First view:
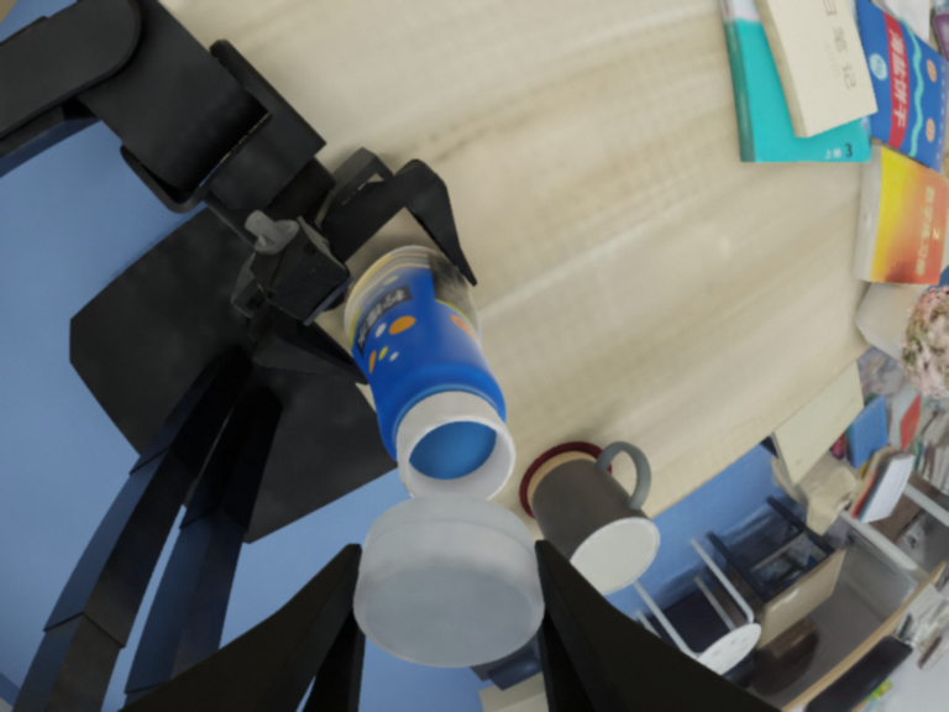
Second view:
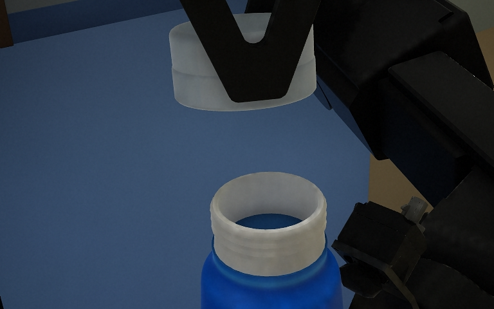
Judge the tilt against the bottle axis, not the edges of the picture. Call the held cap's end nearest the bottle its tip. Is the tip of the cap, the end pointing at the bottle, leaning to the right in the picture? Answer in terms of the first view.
Yes
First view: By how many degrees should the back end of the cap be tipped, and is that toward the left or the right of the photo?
10.5°, toward the right.
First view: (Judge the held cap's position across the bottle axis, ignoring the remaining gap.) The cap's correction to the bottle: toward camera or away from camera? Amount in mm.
Toward camera, 2.7 mm.
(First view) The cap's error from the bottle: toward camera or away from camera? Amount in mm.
Away from camera, 2.7 mm.
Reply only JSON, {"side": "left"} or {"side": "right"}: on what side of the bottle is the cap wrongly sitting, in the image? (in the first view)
{"side": "left"}
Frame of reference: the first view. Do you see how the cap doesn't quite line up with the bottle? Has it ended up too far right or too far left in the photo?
It's ended up too far left.
